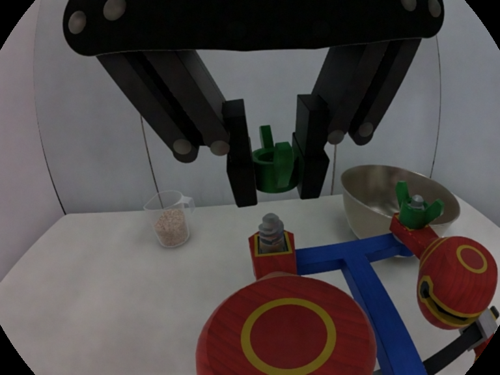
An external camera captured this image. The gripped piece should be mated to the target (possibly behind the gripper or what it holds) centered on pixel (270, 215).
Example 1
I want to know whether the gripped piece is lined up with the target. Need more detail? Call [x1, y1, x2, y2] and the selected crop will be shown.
[210, 110, 350, 250]
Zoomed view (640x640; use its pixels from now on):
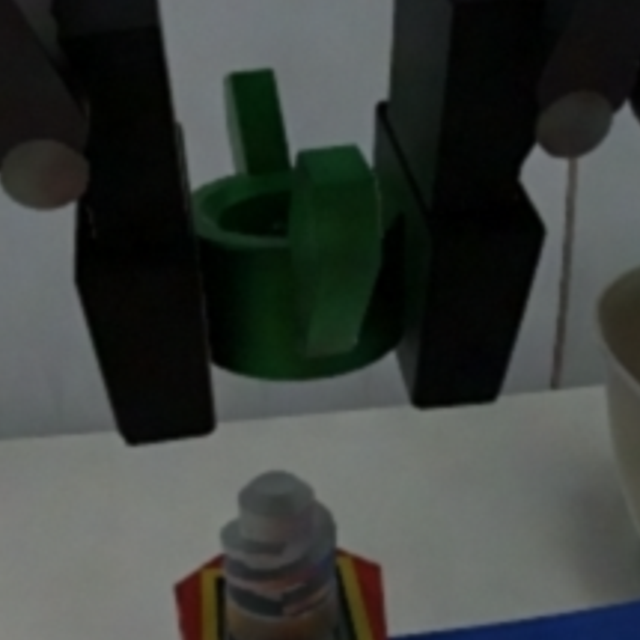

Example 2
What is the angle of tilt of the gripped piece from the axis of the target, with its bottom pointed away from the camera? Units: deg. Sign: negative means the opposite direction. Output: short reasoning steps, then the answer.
If it were straight, the gripped piece would be seen about 67° from end-on
It's seen about 61° from end-on
Its upper end leans 67 - 61 = 6° toward the camera, so its bottom points away from the camera
So: 6

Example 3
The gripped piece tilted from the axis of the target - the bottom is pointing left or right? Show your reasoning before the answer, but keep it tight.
Bottom at x=297, y=327
10 mm back along its center line: x=290, y=213
If it were straight, that would be at x=294, y=209
The difference has a component of 4.0 px left
At about 12.89 px/mm, that's 4.0 / 12.89 = 0.3 mm
Its upper end leans asin(0.3 / 10) = 2° that way, so its bottom points right
So: Right

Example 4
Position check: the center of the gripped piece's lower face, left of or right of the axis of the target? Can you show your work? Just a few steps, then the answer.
Bottom at x=297, y=327, target at x=276, y=482
Gap along the axis ≈ 15.3 mm
Pushed straight on, it lands at x=299, y=484
Its miss has a component of 23.7 px right
Scale that way ≈ 11.1 px/mm
Offset = 23.7 / 11.1 = 2.1 mm
So: Right

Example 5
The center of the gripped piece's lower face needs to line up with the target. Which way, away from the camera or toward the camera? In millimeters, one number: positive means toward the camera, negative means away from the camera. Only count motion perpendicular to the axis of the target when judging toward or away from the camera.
-0.4

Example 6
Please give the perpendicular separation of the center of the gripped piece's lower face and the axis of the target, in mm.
2.2 mm
